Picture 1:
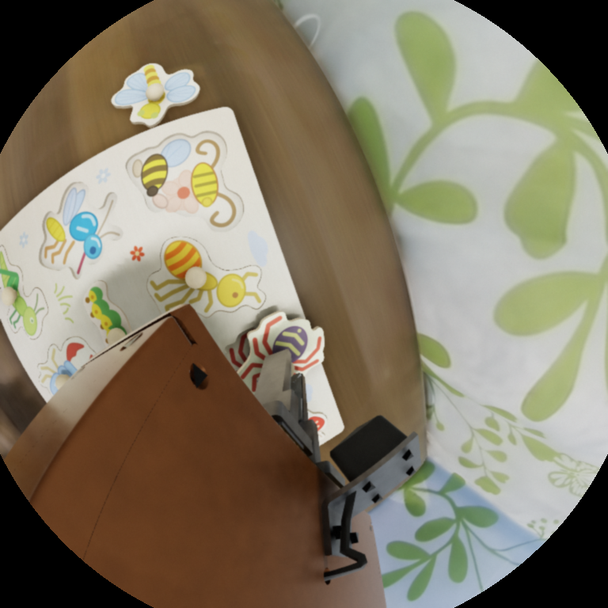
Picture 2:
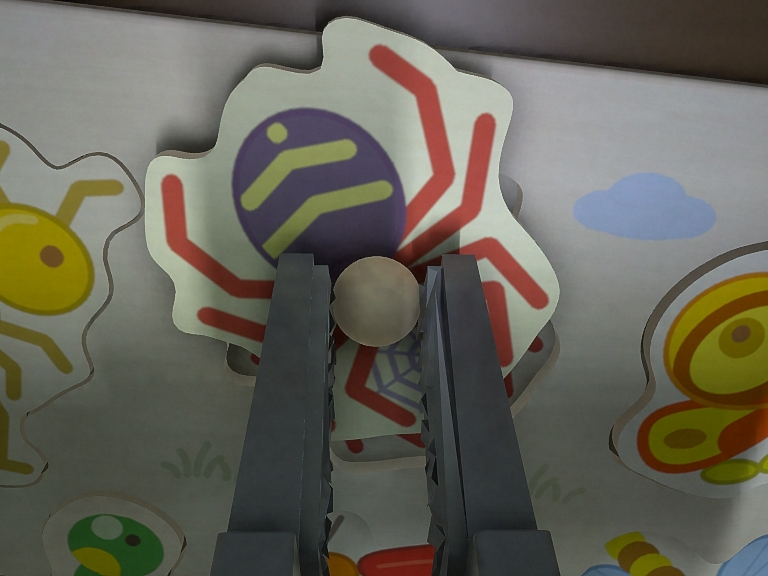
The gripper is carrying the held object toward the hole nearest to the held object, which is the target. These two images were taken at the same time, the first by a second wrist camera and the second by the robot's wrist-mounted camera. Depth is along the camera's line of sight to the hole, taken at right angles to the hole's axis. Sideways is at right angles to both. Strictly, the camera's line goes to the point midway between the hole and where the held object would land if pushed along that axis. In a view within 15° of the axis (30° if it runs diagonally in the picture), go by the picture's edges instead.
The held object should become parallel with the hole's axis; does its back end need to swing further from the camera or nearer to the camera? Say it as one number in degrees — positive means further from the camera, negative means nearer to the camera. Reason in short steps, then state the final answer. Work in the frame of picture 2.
If it were straight, the held object would be seen about 22° from end-on
It's seen about 21° from end-on
Its back end leans 22 - 21 = 1° nearer to the camera, so its leading end points further from the camera
Final answer: 1
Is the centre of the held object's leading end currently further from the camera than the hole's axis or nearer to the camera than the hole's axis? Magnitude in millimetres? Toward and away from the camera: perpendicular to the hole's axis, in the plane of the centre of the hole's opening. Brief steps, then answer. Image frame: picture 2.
Picture 2: leading end at x=363, y=248, hole at x=391, y=319
Picture 1: leading end at x=282, y=357, hole at x=260, y=369
Let g be the gap along the axis, d the offset away from picture 2's camera, and s the offset to the right in picture 2
s ≈ -3.5 mm
In picture 2 it looks -11.1 mm out along the axis: 0.46 g + 0.89 d + 0.03 s = -11.1
In picture 1 it looks 17.0 mm across the axis (right is positive): -0.99 d + 0.16 s = 17.0
Solving: g = 10.4 mm, d = -17.7 mm
Final answer: nearer, 17.7 mm
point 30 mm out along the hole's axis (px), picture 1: x=273, y=391
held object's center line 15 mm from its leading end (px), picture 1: x=291, y=366
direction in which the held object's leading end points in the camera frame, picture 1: [-0.43, -0.20, 0.88]
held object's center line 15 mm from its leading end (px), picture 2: x=365, y=288
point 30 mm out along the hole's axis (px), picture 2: x=403, y=419
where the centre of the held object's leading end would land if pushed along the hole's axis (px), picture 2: x=361, y=224
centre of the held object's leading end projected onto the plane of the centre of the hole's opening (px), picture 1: x=277, y=351
